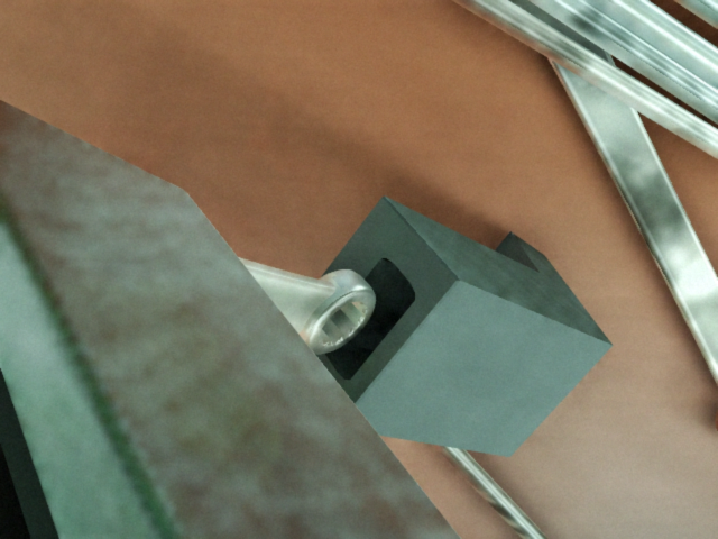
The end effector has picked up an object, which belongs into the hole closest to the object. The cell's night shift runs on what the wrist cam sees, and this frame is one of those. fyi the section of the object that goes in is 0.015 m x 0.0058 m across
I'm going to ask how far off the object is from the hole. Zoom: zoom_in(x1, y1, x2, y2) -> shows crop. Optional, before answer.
zoom_in(190, 170, 460, 440)
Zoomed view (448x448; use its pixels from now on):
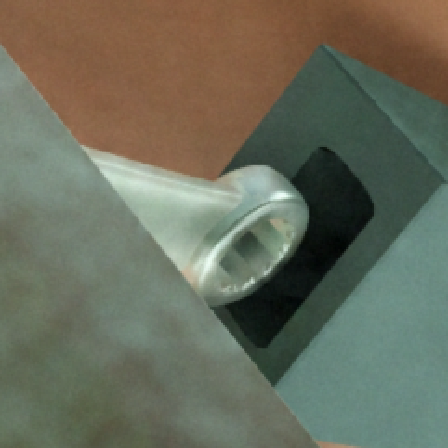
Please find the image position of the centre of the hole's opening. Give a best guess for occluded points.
x=291, y=246
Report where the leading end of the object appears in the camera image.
x=274, y=245
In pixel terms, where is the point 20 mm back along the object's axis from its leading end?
x=167, y=218
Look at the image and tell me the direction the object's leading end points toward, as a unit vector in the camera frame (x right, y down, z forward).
[0.49, 0.17, 0.86]
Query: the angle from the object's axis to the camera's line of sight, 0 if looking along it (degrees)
30°
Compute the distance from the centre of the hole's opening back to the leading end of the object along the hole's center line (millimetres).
2 mm
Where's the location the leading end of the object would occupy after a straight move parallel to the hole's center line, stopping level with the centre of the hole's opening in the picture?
x=284, y=248
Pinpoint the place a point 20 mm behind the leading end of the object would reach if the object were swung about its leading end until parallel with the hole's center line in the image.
x=133, y=201
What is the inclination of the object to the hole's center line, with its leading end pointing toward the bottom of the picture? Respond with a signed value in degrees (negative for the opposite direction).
-2
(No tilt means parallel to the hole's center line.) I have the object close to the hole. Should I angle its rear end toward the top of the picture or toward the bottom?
Top
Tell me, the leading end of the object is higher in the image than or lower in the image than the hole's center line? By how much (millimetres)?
0 mm
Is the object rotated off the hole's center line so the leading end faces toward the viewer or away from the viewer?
Away
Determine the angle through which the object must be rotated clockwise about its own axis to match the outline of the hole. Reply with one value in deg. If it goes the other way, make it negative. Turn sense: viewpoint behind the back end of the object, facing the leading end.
+1
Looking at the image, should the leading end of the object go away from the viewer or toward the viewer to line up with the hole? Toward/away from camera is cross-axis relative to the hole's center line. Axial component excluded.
Toward
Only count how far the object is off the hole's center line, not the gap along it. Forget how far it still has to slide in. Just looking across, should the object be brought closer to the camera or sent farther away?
closer
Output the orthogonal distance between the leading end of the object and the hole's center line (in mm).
1 mm
